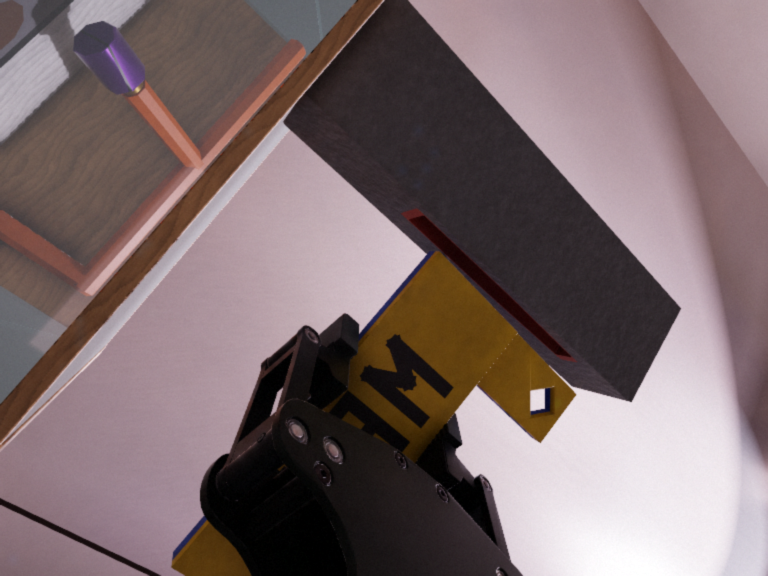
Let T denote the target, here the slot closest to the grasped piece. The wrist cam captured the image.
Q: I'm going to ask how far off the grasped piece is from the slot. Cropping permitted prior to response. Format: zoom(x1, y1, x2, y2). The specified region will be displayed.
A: zoom(350, 140, 720, 510)
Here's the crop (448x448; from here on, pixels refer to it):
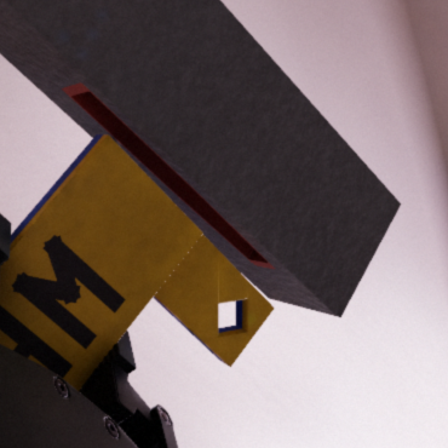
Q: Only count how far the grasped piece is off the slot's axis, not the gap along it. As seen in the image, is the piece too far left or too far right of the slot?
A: Too far right
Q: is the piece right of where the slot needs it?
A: yes
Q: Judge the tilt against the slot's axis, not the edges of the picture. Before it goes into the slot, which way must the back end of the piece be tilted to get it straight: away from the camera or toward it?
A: The back end must be tilted 3° toward the camera.
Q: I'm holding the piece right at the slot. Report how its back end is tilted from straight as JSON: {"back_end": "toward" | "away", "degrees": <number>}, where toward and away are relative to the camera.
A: {"back_end": "away", "degrees": 3}
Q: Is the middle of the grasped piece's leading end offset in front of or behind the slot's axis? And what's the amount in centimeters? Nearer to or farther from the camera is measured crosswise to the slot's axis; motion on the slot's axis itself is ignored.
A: 0.3 cm in front
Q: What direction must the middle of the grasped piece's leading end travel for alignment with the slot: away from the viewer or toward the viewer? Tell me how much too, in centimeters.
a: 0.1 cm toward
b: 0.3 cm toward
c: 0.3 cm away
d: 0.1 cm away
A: c
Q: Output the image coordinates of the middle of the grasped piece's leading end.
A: [191, 225]
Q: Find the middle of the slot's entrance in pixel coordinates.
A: [175, 183]
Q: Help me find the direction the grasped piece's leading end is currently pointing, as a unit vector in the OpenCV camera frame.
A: [0.64, -0.75, 0.15]
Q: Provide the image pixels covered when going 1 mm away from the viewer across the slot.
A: 1.1
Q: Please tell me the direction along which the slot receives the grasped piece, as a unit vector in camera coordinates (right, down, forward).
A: [0.57, -0.79, 0.23]
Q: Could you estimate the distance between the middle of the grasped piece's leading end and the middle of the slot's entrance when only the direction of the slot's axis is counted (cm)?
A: 1.0
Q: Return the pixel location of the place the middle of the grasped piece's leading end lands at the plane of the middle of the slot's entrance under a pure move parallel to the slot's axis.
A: [208, 199]
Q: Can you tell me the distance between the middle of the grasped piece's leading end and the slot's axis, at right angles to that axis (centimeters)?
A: 1.1
